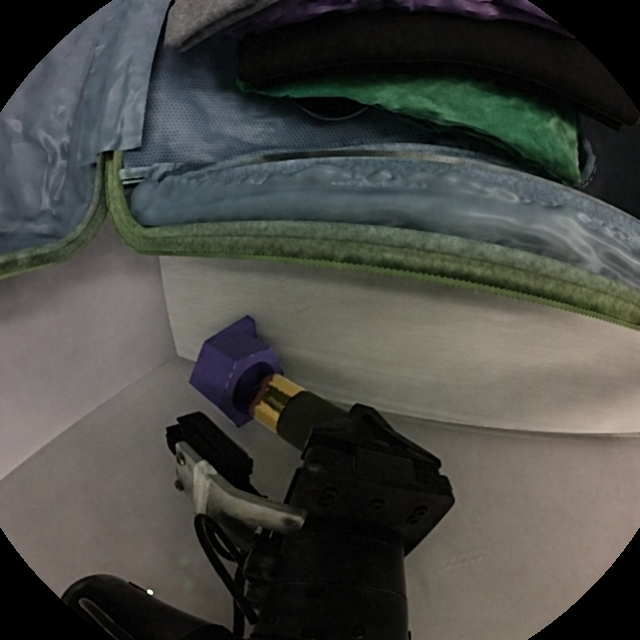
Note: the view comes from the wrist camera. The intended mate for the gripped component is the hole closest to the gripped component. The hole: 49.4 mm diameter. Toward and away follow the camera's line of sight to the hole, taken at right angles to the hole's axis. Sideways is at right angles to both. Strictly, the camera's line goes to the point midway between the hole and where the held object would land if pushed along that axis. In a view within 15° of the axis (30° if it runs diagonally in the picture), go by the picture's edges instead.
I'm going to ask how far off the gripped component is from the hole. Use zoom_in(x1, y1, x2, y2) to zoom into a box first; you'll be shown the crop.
zoom_in(220, 320, 370, 470)
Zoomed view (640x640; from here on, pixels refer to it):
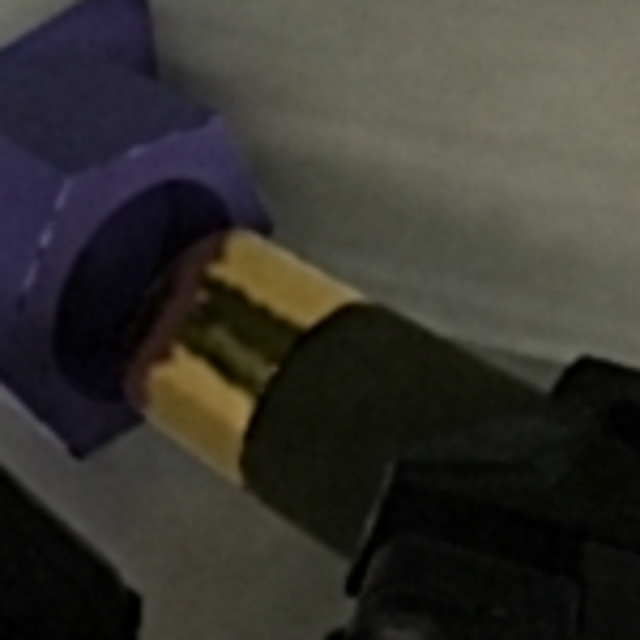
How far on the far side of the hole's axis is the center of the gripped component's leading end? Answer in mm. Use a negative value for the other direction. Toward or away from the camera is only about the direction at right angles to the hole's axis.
14.0
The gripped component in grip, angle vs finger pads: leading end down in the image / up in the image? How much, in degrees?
down, 1.0°
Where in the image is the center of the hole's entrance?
[148, 294]
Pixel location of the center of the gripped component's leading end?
[197, 323]
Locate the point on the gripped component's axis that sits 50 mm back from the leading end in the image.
[392, 446]
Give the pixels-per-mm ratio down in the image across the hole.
5.0
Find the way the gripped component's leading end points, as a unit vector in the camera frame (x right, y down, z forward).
[-0.81, -0.32, 0.48]
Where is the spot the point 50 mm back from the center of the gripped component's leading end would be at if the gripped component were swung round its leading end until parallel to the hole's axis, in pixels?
[395, 437]
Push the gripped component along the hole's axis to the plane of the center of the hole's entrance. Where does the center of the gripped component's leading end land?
[182, 314]
